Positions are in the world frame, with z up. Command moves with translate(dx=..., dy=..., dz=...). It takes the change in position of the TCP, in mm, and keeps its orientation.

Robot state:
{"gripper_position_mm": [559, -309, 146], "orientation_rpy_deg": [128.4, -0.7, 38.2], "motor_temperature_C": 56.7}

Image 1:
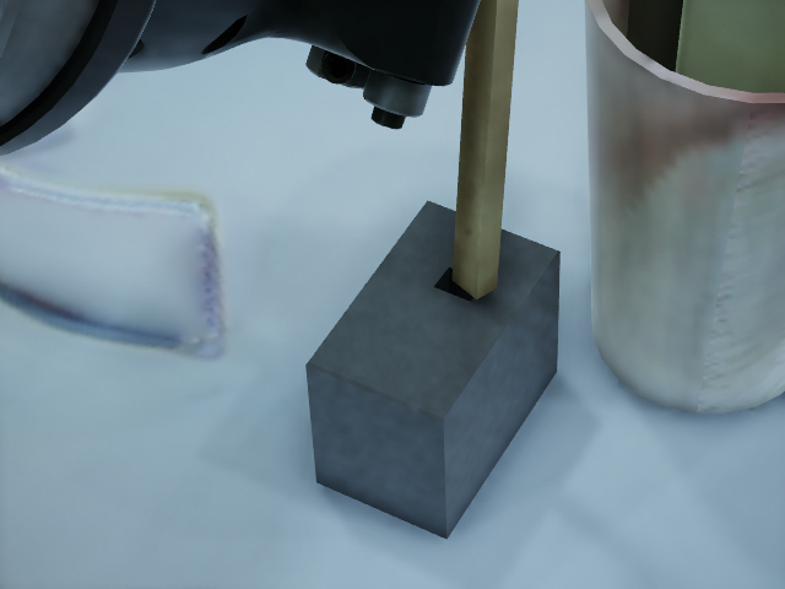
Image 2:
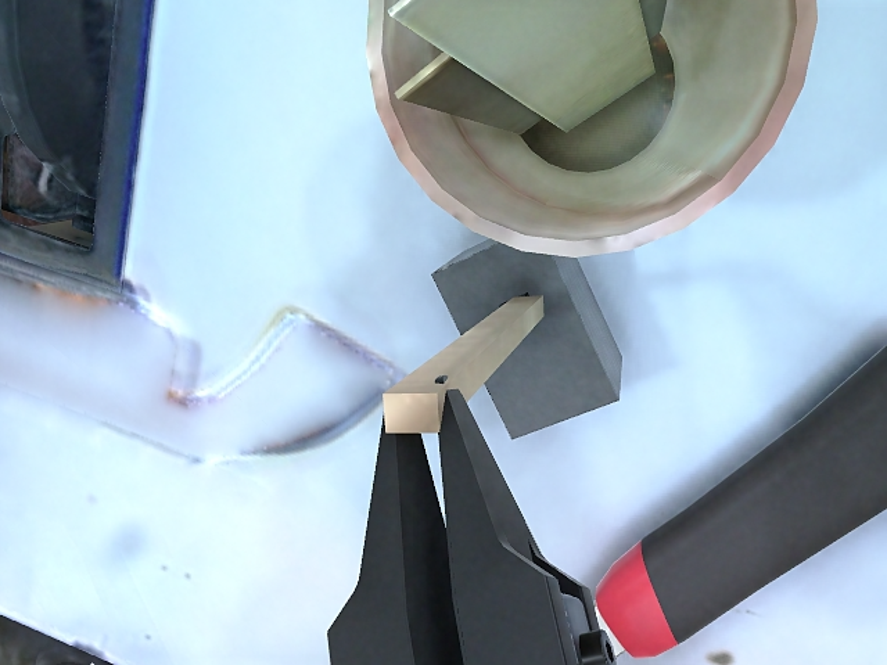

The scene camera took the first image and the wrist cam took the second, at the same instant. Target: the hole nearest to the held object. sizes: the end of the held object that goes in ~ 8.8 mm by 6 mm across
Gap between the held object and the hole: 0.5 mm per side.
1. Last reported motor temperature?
56.7 C
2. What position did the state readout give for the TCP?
[559, -309, 146]
